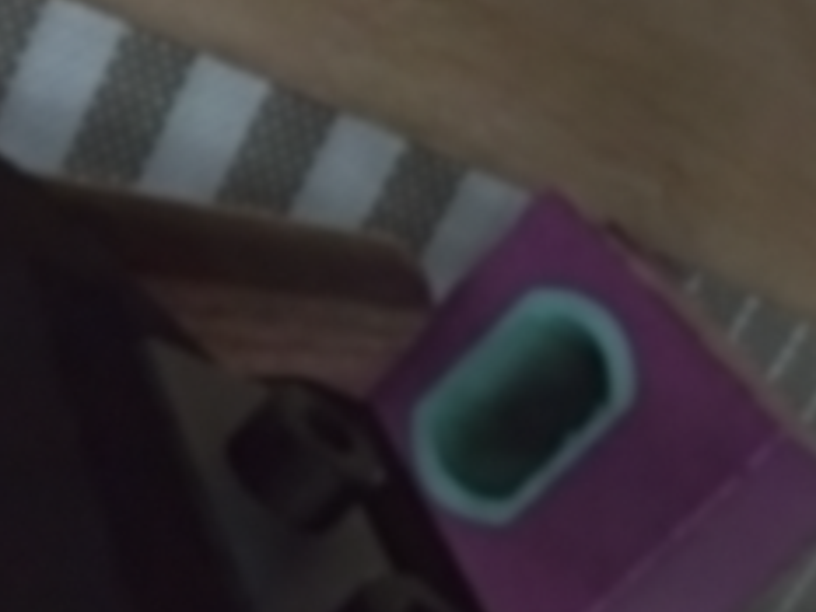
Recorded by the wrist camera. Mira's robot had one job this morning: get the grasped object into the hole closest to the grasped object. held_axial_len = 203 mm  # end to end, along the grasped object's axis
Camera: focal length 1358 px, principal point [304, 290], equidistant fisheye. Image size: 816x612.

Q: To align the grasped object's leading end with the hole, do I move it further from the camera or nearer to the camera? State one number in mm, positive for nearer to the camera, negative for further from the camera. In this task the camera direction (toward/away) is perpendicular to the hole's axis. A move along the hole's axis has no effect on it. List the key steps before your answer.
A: Leading end at [365, 322], hole at [519, 405]
Gap along the axis ≈ 2.8 mm
Pushed straight in, it lands at [378, 327]
Its miss has a component of 160.3 px further from the camera
Scale that way ≈ 8.53 px/mm
Offset = 160.3 / 8.53 = 18.8 mm
Answer: 18.8

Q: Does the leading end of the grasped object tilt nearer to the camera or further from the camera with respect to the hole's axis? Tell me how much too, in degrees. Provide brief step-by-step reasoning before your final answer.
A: If it were straight, the grasped object would be seen about 32° from end-on
It's seen about 29° from end-on
Its tail end leans 32 - 29 = 3° nearer to the camera, so its leading end points further from the camera
Answer: 3 deg further

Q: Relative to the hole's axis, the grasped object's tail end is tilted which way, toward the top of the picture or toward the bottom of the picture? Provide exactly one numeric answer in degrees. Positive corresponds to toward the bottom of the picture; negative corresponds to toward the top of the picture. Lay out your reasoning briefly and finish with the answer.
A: Leading end at [365, 322]
30 mm back along its center line: [199, 300]
If it were straight, that would be at [199, 246]
The difference has a component of 48.8 px toward the bottom of the picture
At about 11.53 px/mm, that's 48.8 / 11.53 = 4.2 mm
Its tail end leans asin(4.2 / 30) = 8° that way, so its leading end points toward the top of the picture
Answer: 8
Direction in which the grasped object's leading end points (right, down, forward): [0.52, 0.08, 0.85]
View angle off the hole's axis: 25 deg
